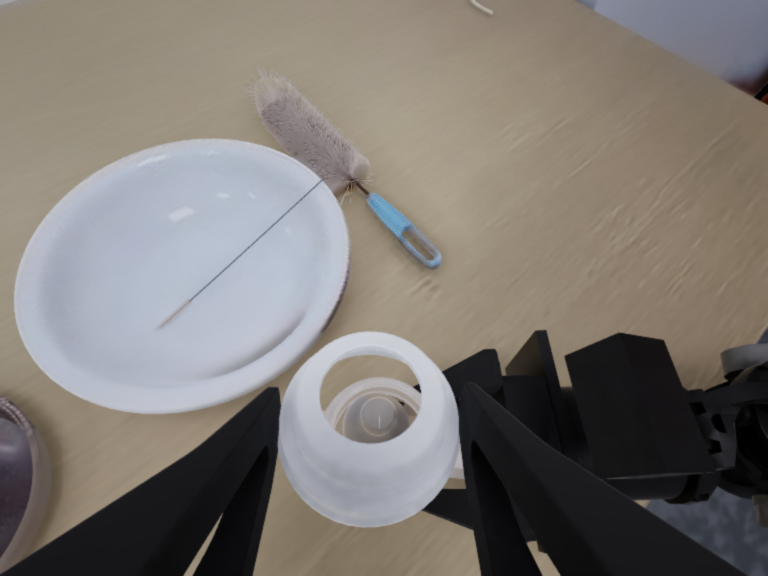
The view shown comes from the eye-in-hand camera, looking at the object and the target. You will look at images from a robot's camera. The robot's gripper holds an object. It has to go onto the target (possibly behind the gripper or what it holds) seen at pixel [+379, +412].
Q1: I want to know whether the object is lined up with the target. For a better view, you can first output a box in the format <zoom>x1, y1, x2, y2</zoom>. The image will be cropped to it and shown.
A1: <zoom>220, 256, 540, 576</zoom>
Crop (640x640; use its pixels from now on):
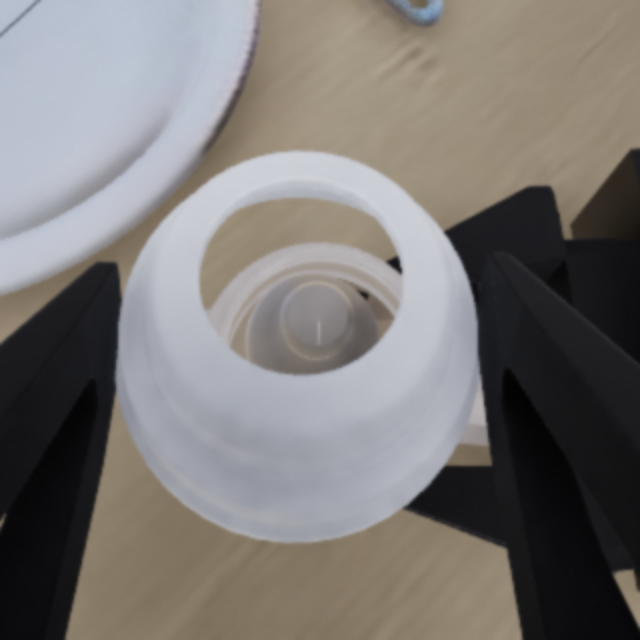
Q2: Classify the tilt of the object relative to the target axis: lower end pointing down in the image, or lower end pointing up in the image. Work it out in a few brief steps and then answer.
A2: Lower end at (298, 338)
20 mm back along its center line: (301, 282)
If it were straight, that would be at (301, 309)
The difference has a component of 27.7 px up in the image
At about 8.18 px/mm, that's 27.7 / 8.18 = 3.4 mm
Its back end leans asin(3.4 / 20) = 10° that way, so its lower end points down in the image
So: Down
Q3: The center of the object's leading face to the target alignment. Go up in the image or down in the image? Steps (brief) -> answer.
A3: Lower end at (298, 338), target at (318, 313)
Gap along the axis ≈ 10.4 mm
Pushed straight on, it lands at (297, 350)
Its miss has a component of 37.3 px down in the image
Scale that way ≈ 6.56 px/mm
Offset = 37.3 / 6.56 = 5.7 mm
So: Up
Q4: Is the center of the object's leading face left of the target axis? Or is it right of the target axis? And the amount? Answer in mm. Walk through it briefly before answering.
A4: Lower end at (298, 338), target at (318, 313)
Gap along the axis ≈ 10.4 mm
Pushed straight on, it lands at (297, 350)
Its miss has a component of 20.9 px left
Scale that way ≈ 6.32 px/mm
Offset = 20.9 / 6.32 = 3.3 mm
So: 3.3 mm left
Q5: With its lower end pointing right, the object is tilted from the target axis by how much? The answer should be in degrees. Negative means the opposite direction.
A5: 0
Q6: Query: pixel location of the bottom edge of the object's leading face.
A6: (295, 544)
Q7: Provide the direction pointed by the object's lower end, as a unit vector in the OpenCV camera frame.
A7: [-0.05, 0.62, 0.78]
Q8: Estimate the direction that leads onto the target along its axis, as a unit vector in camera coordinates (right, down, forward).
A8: [-0.05, 0.48, 0.88]
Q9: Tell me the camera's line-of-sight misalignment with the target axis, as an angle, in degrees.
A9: 12
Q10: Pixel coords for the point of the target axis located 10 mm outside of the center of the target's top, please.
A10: (321, 299)
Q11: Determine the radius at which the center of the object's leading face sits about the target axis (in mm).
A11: 6.6
